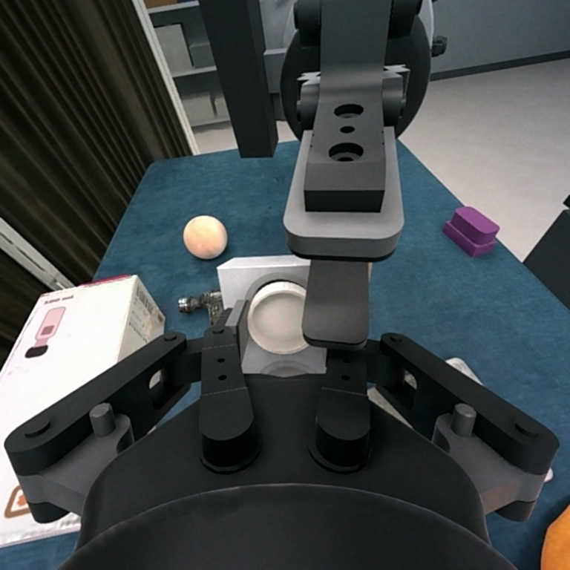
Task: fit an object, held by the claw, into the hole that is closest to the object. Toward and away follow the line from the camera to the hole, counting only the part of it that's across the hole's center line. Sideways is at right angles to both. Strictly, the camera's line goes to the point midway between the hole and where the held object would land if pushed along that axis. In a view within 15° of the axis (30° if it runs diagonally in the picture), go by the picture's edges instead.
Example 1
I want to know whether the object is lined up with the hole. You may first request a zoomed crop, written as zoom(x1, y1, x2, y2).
zoom(210, 230, 360, 380)
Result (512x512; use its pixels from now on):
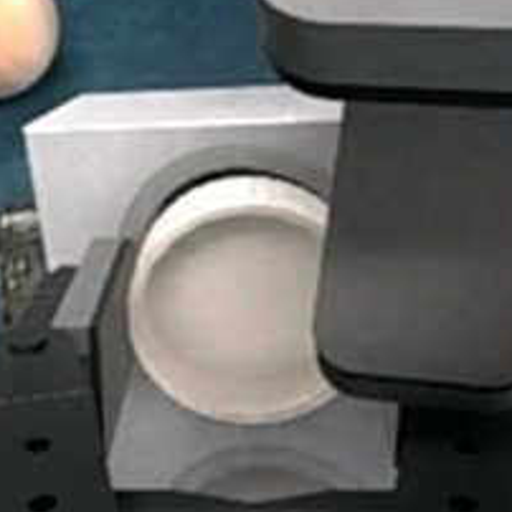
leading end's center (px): (250, 280)
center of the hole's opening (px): (248, 279)
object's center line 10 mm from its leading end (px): (250, 304)
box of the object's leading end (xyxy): [138, 174, 362, 377]
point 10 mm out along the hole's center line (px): (236, 301)
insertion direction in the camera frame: [0.22, -0.32, 0.92]
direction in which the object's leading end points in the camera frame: [0.01, -0.32, 0.95]
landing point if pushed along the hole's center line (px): (259, 264)

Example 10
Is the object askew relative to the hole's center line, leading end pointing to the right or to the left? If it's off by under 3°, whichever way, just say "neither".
left

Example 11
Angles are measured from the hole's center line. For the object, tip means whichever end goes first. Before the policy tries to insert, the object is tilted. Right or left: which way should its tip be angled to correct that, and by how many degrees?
Right, 11 degrees

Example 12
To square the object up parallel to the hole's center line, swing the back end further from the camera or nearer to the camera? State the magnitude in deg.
6° further

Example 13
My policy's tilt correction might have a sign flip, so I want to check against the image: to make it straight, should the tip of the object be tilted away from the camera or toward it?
The tip should be tilted toward the camera.

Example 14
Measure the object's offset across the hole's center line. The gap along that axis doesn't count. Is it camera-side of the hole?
Yes.
